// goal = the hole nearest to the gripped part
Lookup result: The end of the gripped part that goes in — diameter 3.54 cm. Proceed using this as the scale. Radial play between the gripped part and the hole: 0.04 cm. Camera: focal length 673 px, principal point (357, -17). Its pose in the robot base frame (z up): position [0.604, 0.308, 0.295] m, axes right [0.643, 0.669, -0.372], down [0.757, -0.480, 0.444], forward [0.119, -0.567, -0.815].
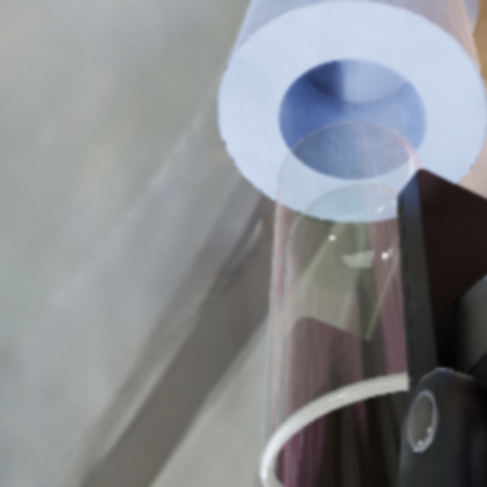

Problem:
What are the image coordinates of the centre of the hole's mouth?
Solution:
(352, 122)

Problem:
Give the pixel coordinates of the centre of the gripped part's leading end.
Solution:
(348, 170)

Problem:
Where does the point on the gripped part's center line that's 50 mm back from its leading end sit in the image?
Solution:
(389, 414)

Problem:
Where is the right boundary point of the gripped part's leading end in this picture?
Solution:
(416, 165)

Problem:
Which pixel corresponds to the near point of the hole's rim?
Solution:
(356, 59)

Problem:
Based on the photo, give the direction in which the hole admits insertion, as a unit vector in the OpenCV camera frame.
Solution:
[0.03, -0.43, 0.90]

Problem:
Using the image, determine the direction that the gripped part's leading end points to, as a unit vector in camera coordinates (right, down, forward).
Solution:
[-0.14, -0.51, 0.85]

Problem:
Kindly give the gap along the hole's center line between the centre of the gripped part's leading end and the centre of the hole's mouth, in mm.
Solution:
20.2 mm

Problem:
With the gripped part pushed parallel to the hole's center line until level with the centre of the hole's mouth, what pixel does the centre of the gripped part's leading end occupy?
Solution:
(351, 113)

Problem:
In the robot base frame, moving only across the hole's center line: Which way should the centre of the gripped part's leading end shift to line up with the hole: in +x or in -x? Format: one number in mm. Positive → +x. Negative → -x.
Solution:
+2.1

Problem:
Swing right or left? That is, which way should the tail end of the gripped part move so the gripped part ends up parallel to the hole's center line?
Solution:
left

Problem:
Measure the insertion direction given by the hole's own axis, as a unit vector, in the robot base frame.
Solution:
[-0.20, -0.29, -0.94]

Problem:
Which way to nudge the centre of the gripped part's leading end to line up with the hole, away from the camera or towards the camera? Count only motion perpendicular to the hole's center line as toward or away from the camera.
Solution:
away

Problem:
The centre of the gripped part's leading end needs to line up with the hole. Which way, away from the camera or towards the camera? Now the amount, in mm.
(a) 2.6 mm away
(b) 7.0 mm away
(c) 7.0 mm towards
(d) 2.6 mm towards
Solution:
a

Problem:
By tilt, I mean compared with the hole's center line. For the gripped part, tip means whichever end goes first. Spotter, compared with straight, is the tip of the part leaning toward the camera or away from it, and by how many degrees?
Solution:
Toward the camera, 5°

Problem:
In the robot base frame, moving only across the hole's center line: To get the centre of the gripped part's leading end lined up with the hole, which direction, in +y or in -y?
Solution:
-y
